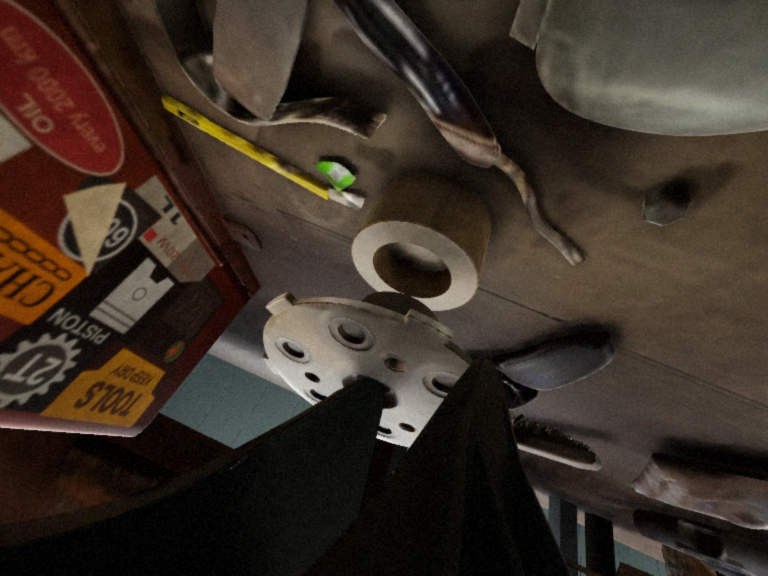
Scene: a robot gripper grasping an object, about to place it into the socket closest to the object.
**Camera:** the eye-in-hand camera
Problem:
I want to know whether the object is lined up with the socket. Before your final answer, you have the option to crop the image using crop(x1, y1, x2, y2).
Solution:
crop(270, 190, 530, 450)
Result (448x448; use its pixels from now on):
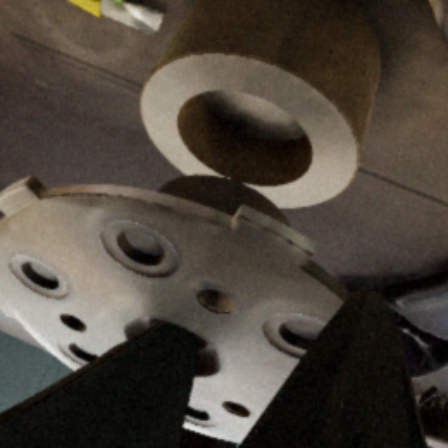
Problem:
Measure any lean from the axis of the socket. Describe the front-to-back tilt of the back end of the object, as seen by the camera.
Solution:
Leaning toward the camera
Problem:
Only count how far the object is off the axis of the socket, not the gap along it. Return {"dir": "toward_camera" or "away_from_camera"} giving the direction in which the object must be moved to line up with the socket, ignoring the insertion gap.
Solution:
{"dir": "away_from_camera"}
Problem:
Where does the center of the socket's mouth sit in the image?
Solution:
(242, 143)
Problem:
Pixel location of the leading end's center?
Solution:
(219, 229)
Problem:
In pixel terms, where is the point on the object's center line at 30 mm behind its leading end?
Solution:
(187, 308)
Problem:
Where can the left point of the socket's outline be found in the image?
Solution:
(177, 117)
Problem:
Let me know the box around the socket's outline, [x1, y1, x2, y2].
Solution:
[177, 90, 312, 186]
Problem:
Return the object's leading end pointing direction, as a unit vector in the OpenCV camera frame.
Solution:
[0.33, -0.63, 0.70]
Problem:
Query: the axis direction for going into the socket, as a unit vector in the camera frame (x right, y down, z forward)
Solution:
[0.36, -0.77, 0.53]
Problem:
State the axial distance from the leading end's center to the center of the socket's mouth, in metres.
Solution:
0.0381 m
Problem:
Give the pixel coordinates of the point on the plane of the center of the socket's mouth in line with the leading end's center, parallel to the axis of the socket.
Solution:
(254, 142)
